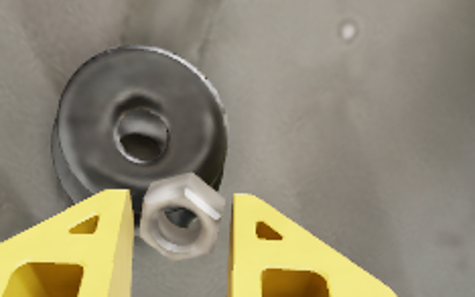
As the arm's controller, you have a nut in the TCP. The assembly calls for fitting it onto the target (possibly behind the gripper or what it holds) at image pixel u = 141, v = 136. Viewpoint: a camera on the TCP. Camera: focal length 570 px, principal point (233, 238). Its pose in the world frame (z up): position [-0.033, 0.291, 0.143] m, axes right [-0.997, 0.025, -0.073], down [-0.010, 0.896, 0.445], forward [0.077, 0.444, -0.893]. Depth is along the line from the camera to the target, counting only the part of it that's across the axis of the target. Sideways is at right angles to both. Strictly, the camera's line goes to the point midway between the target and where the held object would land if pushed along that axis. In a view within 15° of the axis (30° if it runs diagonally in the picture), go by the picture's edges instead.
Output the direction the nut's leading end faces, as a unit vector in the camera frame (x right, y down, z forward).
[0.10, -0.53, 0.84]
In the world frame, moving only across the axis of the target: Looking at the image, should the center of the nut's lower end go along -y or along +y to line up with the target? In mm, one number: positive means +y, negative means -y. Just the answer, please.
-6.2
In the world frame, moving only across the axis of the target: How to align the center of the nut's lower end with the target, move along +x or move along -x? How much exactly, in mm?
+x, 15.4 mm
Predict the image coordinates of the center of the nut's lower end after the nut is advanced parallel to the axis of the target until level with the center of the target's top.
(203, 160)
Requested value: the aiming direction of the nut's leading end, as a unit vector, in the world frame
[-0.03, -0.10, -0.99]
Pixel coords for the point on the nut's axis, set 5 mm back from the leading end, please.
(180, 222)
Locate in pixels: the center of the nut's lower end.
(185, 209)
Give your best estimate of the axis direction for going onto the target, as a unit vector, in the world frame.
[0.00, 0.00, -1.00]
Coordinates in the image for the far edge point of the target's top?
(106, 205)
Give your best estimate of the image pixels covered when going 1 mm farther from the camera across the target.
3.7
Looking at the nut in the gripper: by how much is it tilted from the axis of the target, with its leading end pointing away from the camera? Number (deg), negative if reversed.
-6
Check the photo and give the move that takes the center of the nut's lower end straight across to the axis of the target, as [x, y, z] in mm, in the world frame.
[15.4, -6.2, 0.0]
